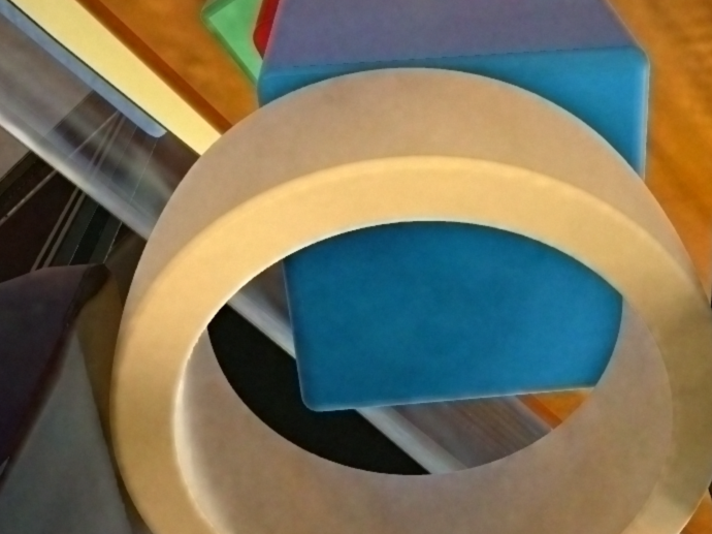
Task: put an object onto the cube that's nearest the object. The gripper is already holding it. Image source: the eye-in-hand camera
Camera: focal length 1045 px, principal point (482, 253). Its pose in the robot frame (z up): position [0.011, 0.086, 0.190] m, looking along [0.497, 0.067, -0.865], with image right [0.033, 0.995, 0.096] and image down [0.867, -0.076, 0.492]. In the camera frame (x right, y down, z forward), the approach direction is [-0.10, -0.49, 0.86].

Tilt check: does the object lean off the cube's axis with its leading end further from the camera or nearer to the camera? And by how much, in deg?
Nearer, 1°

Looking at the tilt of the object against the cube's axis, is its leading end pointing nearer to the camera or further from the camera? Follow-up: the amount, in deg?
Nearer, 1°

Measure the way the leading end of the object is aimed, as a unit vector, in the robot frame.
[-0.01, -0.01, -1.00]

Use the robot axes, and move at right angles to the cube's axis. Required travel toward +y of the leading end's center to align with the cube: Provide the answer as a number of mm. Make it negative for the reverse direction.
4

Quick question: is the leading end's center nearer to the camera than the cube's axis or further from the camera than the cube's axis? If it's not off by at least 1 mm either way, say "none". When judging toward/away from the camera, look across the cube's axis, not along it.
Further

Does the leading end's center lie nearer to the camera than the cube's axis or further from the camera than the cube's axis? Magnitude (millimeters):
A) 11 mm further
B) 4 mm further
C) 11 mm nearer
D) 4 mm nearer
B

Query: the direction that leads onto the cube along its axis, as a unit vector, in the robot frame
[0.00, 0.00, -1.00]

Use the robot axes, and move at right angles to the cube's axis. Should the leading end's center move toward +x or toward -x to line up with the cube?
-x

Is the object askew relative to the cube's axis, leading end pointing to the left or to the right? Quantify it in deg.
0°
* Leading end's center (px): (418, 315)
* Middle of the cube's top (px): (464, 250)
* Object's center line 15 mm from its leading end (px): (430, 442)
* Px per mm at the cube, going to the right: 12.8
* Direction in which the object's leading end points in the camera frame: [-0.11, -0.50, 0.86]
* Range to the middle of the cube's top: 8.2 cm
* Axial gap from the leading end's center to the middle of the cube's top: 3 mm
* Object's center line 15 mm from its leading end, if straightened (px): (428, 440)
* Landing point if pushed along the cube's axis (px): (417, 296)
